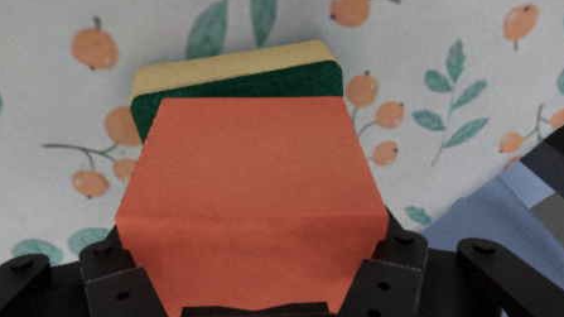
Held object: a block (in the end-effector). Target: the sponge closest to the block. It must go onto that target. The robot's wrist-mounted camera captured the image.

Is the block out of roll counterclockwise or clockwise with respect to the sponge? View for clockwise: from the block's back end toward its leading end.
Clockwise

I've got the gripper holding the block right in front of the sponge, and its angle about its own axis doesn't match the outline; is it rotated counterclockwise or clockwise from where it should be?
It's rotated 8° clockwise from where it should be.

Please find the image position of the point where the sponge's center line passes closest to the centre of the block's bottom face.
(255, 181)

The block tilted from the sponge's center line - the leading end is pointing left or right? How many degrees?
Right, 6°

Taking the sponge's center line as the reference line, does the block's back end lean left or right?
Left

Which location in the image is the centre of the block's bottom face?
(254, 166)

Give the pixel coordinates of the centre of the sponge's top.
(246, 139)

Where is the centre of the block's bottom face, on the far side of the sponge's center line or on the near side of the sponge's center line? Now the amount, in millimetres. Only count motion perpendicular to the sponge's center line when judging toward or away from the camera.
Near side, 8.3 mm

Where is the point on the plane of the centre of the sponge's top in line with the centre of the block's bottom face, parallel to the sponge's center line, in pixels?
(246, 125)

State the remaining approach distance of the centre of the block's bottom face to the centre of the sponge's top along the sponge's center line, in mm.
36.1 mm

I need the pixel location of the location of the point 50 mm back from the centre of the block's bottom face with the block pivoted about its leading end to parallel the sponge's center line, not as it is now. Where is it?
(272, 253)

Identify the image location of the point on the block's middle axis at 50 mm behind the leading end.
(256, 255)

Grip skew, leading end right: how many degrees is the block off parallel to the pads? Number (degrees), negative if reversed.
0

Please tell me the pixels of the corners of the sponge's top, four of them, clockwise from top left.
(125, 101), (343, 61), (346, 171), (163, 206)
